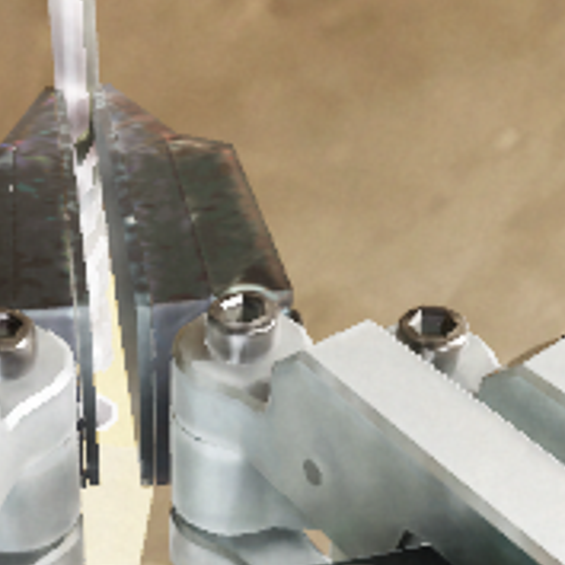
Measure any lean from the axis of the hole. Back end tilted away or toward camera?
toward
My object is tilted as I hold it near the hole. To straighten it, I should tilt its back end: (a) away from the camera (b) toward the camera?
a
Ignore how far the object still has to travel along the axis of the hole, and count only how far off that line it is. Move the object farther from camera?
Yes
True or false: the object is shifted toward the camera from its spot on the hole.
True
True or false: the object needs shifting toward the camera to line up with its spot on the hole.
False
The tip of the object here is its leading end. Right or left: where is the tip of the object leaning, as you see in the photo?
right
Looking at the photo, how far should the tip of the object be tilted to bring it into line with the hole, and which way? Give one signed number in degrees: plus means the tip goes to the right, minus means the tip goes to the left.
-6°
